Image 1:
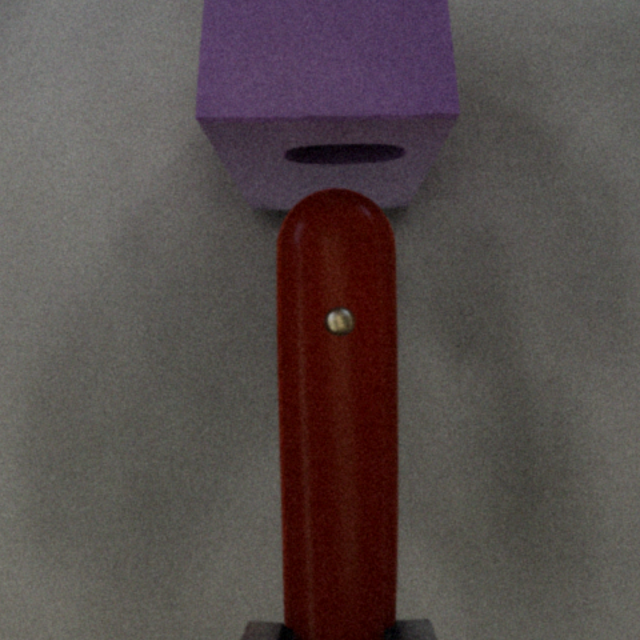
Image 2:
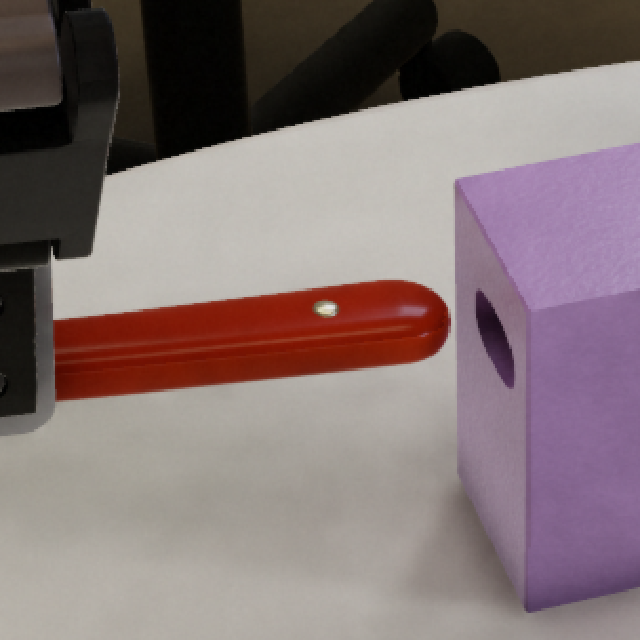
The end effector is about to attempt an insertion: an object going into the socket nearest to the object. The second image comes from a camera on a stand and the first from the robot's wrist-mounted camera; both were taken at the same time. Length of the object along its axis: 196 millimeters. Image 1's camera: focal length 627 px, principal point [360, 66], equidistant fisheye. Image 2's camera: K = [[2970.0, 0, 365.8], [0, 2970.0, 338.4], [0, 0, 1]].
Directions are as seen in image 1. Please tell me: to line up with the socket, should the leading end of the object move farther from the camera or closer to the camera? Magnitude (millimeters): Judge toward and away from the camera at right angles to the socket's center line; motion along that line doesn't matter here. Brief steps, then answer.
Image 1: leading end at [335, 190], socket at [344, 154]
Image 2: leading end at [448, 314], socket at [494, 338]
Let g be the gap along the axis, d the offset away from image 1's camera, and s the offset to the right in image 1
s ≈ -1.6 mm
In image 1 it looks 5.3 mm out along the axis: 0.96 g + 0.28 d = 5.3
In image 2 it looks -5.1 mm across the axis (down is positive): 0.78 d + 0.63 s = -5.1
Solving: g = 7.1 mm, d = -5.2 mm
=> farther, 5.2 mm
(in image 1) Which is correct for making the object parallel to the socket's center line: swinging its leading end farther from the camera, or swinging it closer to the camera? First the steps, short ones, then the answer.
If it were straight, the object would be seen about 77° from end-on
It's seen about 73° from end-on
Its rear end leans 77 - 73 = 4° closer to the camera, so its leading end points farther from the camera
=> closer
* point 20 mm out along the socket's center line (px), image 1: [348, 279]
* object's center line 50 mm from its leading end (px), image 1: [343, 529]
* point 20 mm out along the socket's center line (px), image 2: [372, 364]
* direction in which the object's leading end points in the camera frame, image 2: [0.96, -0.14, 0.24]
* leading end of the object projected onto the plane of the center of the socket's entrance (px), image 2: [490, 305]
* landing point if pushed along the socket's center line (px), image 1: [334, 145]
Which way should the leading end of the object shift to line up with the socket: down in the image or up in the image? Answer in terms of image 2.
down
